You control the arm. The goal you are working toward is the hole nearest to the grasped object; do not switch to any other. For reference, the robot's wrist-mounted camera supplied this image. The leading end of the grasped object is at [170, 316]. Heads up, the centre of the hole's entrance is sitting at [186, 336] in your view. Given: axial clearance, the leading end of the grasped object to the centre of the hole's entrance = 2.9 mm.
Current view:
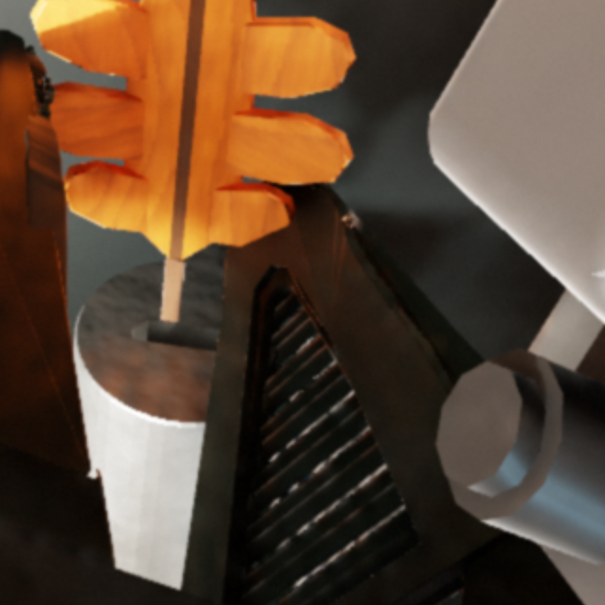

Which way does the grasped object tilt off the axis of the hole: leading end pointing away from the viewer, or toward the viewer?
away
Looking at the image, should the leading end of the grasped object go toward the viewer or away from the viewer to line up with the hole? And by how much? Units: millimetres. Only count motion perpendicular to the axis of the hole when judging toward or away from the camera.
toward, 0.3 mm
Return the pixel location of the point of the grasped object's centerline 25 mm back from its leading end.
[181, 191]
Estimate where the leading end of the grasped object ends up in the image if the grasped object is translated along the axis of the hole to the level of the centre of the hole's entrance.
[168, 332]
